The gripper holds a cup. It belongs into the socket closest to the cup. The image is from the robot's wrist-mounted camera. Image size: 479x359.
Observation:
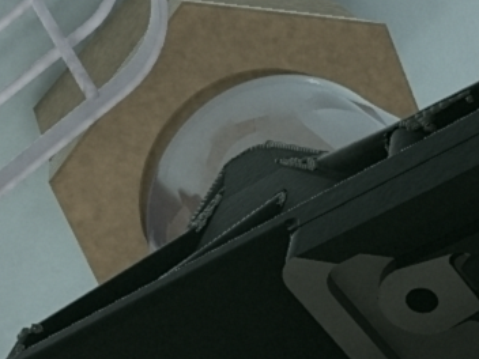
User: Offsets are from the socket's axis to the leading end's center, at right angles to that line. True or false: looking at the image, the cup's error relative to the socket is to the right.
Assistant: False
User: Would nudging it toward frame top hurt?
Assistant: Yes
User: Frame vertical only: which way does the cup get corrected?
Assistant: Toward the bottom
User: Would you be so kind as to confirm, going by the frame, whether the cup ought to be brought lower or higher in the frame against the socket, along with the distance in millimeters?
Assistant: Lower, 4.5 mm
